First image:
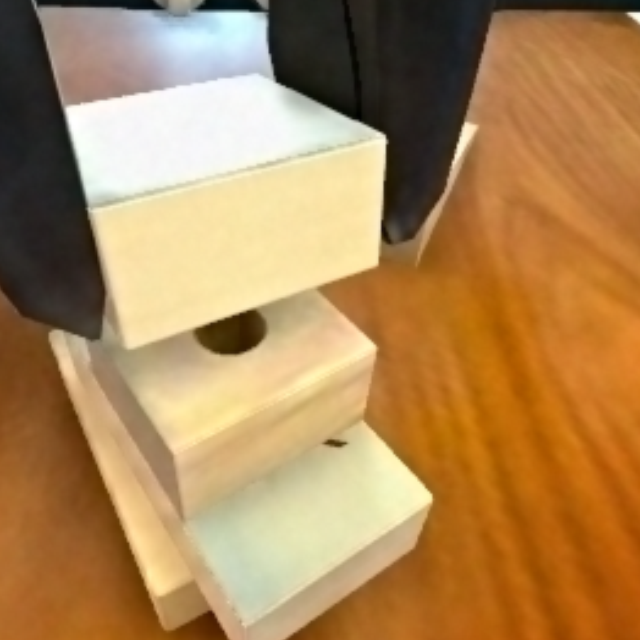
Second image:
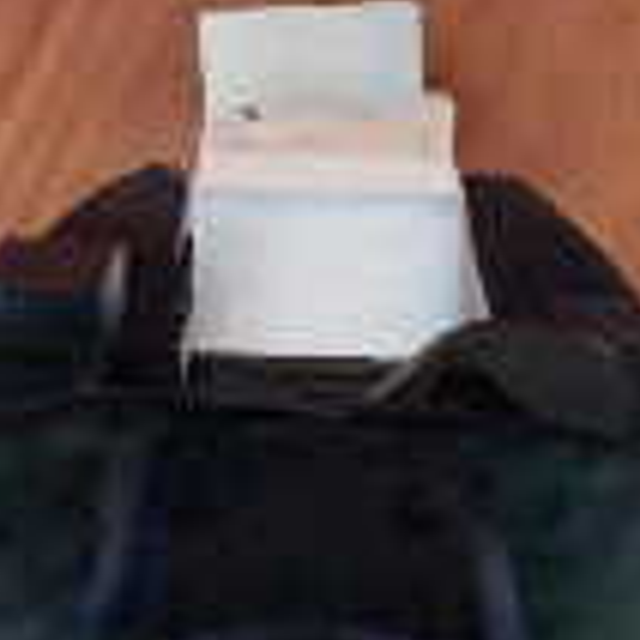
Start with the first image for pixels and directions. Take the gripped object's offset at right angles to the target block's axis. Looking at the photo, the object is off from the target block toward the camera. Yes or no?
No

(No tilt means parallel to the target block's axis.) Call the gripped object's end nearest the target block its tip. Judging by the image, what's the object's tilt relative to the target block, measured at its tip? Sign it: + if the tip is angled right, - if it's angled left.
3.2°

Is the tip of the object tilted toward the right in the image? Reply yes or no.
yes

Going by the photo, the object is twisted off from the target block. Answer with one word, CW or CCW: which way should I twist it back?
CCW

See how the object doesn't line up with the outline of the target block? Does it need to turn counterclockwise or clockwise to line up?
counterclockwise

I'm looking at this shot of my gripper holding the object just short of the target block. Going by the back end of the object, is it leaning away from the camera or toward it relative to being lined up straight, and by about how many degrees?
Away from the camera, 8.0°

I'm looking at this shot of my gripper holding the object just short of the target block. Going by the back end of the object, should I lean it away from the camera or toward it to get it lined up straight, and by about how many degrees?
Toward the camera, 8.0°

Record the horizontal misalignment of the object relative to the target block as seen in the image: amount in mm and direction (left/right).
1.3 mm left

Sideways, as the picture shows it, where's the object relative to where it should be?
Too far left

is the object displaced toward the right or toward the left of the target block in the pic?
toward the left
